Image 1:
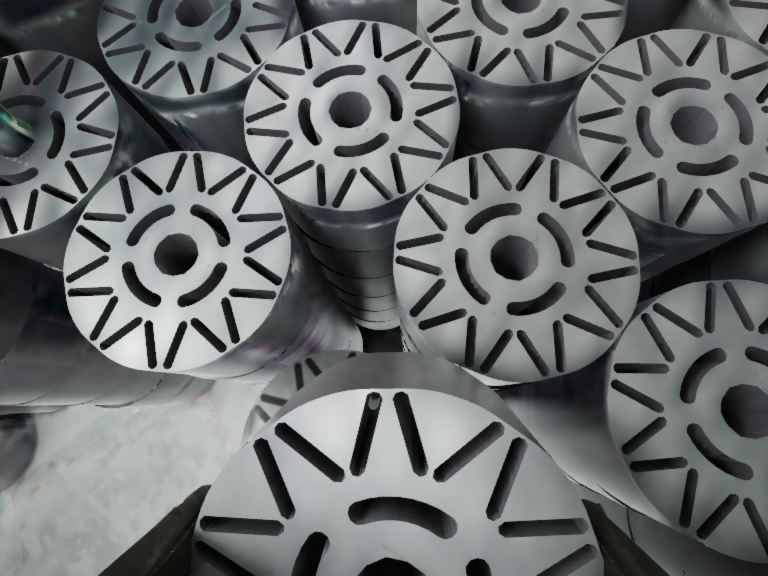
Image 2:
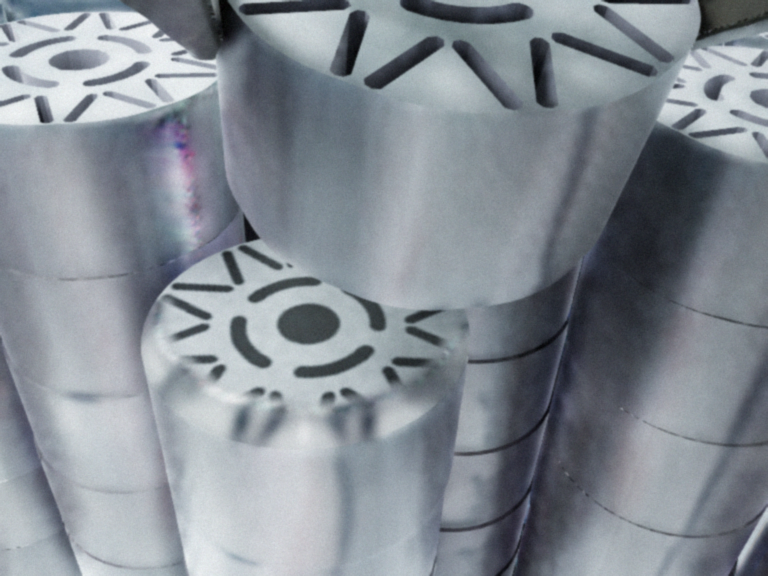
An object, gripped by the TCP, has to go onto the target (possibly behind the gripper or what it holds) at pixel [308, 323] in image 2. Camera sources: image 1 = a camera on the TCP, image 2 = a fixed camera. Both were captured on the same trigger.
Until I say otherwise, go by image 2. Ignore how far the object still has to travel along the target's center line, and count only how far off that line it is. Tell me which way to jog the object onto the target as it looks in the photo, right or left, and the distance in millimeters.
Left, 22.8 millimeters
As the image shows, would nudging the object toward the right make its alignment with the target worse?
Yes
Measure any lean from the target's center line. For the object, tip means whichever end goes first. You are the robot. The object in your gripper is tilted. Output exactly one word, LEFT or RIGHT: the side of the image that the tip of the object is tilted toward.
LEFT
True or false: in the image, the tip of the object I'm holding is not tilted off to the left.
False
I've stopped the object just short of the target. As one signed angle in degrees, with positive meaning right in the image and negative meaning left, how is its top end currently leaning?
3.4°
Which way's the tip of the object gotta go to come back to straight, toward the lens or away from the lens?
Toward
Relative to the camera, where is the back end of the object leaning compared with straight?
Toward the camera
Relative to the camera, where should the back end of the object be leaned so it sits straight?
Away from the camera
